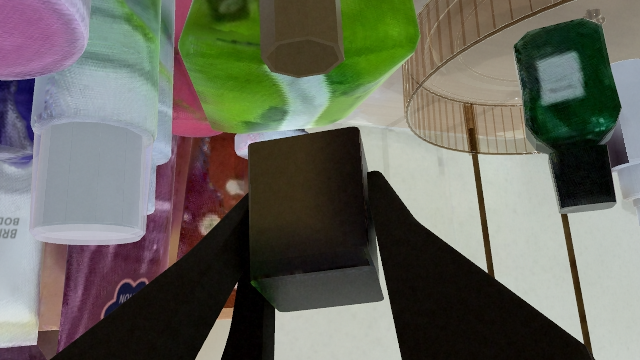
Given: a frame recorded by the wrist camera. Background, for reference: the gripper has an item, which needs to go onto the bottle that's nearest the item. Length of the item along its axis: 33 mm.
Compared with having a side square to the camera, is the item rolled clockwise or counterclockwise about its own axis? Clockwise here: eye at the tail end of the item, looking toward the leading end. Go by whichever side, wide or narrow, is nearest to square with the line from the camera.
Counterclockwise

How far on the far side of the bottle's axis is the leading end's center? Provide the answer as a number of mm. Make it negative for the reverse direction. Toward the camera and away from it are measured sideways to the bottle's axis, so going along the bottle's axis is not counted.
0

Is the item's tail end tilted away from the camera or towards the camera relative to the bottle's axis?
Towards

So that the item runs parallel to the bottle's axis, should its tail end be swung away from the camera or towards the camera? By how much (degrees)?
Away, 16°

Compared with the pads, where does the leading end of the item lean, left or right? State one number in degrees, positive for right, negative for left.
1

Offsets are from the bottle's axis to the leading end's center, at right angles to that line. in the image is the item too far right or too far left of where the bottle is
too far right

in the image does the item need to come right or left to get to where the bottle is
left
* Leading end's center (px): [314, 168]
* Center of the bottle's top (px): [303, 58]
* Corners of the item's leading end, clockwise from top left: [245, 143], [358, 125], [372, 189], [279, 202]
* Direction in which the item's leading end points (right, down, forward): [-0.06, -0.86, 0.51]
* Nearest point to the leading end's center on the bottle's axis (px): [308, 168]
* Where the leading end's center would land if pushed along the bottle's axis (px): [308, 59]
